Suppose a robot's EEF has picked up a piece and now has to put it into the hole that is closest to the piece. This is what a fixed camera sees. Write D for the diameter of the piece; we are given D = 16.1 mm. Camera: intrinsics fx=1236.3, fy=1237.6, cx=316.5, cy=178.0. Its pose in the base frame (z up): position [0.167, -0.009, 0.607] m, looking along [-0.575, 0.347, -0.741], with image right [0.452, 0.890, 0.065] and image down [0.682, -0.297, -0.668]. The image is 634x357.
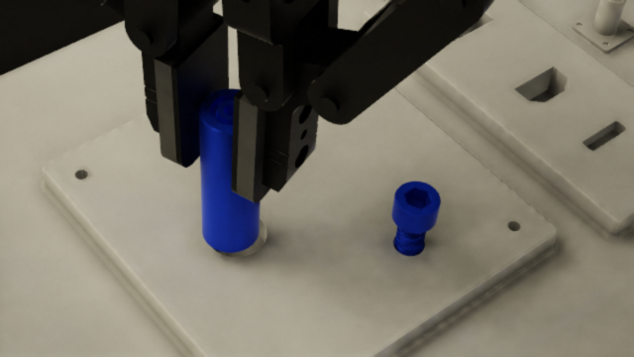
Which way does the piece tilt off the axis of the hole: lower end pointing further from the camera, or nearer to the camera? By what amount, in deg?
Further, 1 degree
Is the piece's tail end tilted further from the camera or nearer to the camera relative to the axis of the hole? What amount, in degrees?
Nearer, 1 degree
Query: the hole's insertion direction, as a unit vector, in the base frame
[0.00, 0.00, -1.00]
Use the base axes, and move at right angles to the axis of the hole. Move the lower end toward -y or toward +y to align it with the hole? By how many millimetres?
+y, 2.5 mm
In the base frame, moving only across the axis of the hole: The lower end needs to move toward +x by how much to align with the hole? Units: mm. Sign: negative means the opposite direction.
-1.5
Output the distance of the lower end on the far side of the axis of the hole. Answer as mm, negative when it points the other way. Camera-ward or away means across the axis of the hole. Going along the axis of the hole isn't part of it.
-2.5
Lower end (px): (230, 231)
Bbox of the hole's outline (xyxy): [206, 209, 266, 256]
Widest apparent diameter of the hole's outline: 60 px
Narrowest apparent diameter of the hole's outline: 46 px
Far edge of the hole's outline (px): (236, 209)
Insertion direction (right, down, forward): [-0.07, 0.67, 0.74]
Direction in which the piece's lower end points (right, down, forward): [-0.05, 0.65, 0.76]
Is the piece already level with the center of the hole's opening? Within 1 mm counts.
No
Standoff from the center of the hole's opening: 3.7 mm
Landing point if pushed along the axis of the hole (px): (230, 239)
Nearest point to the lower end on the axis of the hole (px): (236, 224)
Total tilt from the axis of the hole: 1 degree
